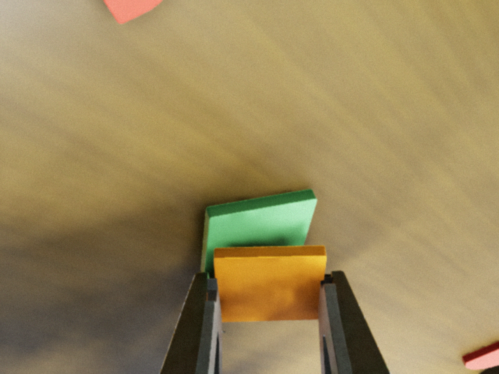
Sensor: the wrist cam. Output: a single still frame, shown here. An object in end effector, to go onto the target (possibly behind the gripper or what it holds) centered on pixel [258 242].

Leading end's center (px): (268, 280)
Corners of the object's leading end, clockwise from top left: (213, 247), (325, 244), (317, 308), (218, 311)
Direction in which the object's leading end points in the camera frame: [-0.02, -0.70, 0.72]
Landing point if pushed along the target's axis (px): (261, 260)

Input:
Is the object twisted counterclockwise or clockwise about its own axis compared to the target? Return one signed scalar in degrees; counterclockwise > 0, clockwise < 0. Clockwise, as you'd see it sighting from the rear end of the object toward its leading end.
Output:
5.9

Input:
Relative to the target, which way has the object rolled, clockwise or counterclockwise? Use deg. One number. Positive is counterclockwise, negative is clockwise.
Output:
5.9

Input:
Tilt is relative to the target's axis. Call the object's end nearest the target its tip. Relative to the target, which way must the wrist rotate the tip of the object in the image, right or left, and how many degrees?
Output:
Left, 14.2 degrees

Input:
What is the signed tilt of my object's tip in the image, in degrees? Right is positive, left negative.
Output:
14.2°

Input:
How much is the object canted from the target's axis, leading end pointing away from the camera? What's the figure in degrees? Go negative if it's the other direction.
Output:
10.1

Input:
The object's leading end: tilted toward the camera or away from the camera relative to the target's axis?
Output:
Away

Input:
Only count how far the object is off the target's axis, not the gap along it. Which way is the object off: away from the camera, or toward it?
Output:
away

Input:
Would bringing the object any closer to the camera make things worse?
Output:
No
